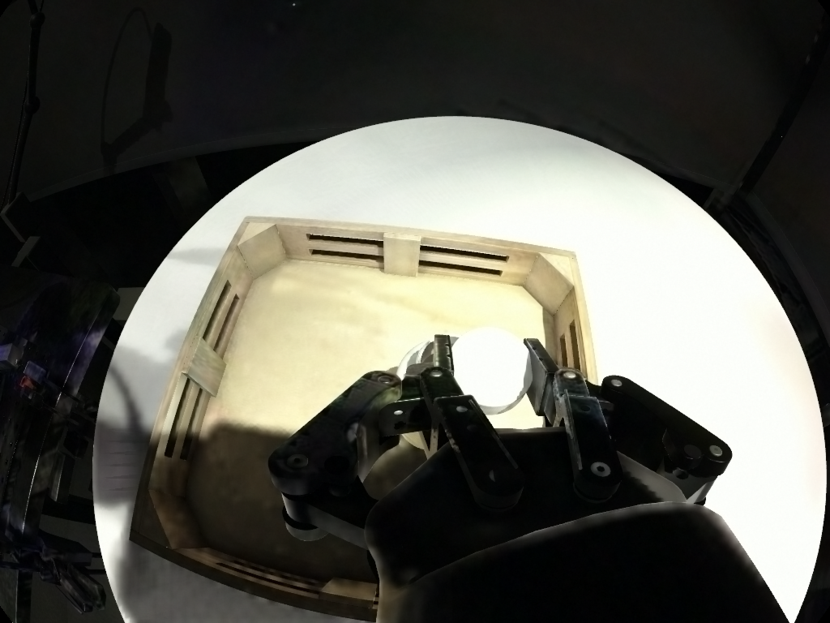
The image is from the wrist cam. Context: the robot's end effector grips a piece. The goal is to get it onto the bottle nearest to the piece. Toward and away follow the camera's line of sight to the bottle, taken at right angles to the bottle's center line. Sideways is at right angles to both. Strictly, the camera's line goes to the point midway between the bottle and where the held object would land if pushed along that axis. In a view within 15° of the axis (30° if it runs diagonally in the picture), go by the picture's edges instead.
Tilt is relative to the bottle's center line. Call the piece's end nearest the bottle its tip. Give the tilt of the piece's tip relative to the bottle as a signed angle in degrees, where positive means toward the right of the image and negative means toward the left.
+3.5°

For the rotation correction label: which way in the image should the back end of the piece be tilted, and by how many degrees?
Right, 3.5°

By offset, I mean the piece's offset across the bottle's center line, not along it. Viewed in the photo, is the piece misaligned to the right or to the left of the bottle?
Right

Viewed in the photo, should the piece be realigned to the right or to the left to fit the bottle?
Left

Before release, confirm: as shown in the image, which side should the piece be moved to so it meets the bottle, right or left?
Left
